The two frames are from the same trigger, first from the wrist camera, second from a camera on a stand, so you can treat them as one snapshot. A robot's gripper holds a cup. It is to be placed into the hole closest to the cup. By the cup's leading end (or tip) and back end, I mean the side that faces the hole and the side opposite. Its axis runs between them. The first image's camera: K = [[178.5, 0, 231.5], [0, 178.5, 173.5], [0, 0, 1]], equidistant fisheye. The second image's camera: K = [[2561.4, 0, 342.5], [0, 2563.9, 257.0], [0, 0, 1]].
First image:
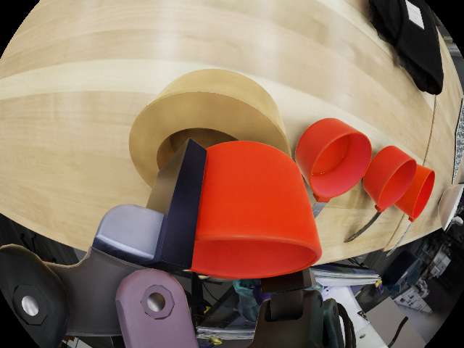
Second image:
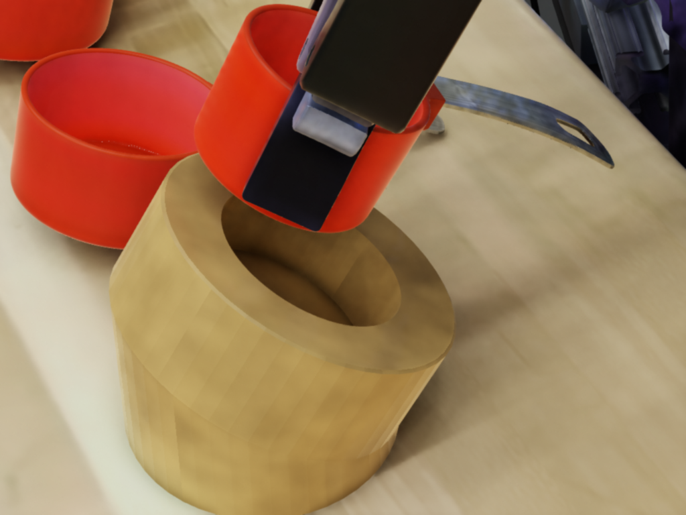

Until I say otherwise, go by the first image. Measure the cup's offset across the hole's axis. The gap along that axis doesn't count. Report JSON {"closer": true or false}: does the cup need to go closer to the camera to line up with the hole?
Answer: {"closer": false}
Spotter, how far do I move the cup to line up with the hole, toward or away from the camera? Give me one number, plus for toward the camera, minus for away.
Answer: -8.2 mm
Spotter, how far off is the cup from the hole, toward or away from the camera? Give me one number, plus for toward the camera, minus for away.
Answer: +8.2 mm
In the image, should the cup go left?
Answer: Yes
